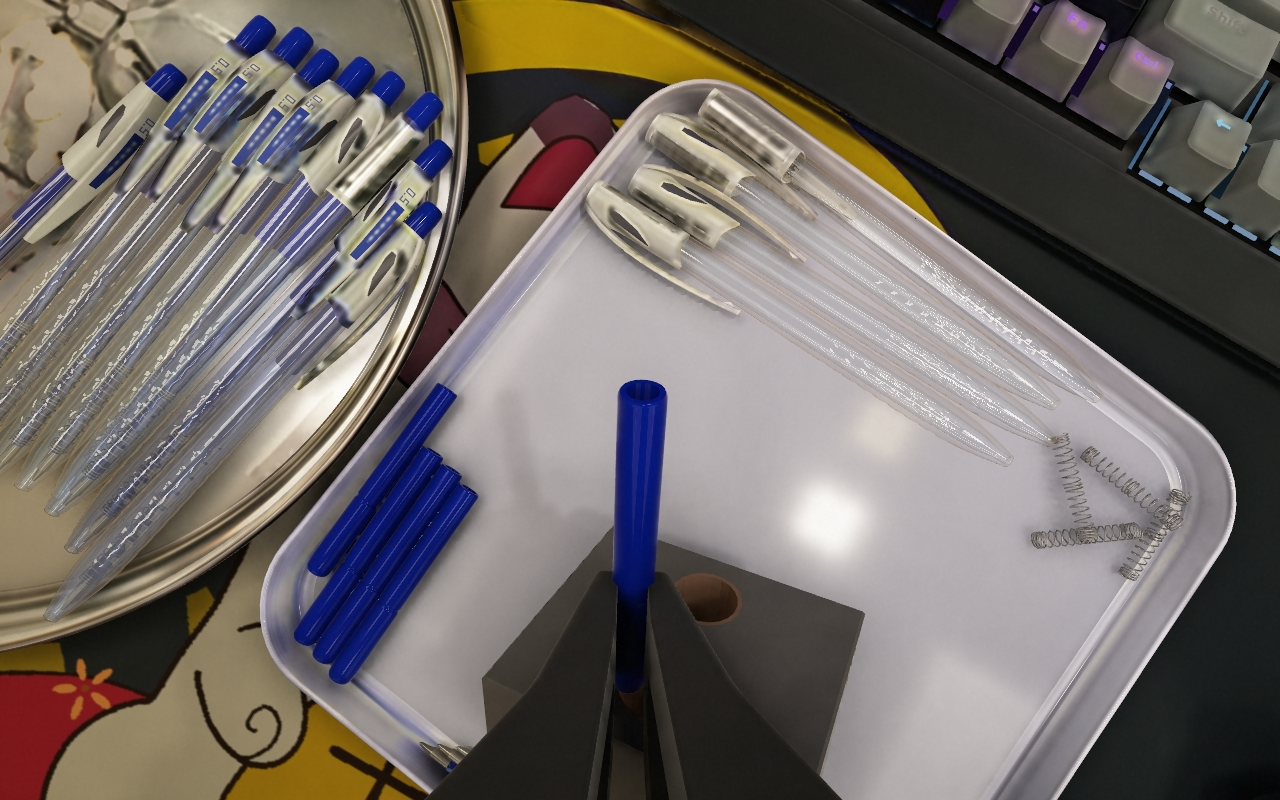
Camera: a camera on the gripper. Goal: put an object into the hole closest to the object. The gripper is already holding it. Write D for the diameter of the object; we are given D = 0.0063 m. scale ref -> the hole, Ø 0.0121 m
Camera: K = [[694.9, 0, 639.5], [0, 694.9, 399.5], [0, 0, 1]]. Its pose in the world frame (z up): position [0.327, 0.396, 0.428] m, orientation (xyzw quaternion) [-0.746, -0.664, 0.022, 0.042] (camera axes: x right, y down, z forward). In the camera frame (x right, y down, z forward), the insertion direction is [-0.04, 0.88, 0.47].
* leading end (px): (628, 681)
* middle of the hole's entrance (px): (655, 685)
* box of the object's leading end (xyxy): [610, 666, 646, 697]
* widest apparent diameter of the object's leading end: 36 px
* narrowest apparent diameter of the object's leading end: 31 px
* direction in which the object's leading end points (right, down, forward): [-0.04, 0.85, 0.53]
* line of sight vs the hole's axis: 39.5°
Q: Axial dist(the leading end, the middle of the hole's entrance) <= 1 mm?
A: yes
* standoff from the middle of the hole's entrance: 1 mm
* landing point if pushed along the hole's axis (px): (628, 684)
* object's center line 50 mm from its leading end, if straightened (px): (640, 418)
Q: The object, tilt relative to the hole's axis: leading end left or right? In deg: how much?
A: left, 0.3°
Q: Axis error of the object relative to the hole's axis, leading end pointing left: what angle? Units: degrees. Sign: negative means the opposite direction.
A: 0.3
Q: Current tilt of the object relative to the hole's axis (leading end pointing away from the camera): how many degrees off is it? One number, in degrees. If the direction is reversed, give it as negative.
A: 3.8
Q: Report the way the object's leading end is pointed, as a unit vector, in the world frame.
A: [0.78, -0.12, -0.61]
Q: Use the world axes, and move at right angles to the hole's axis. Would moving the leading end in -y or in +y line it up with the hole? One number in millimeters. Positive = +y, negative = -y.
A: 4
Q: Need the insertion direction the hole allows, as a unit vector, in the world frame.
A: [0.82, -0.12, -0.55]
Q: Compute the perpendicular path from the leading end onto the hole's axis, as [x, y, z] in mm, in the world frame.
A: [0.8, 4.4, 0.1]
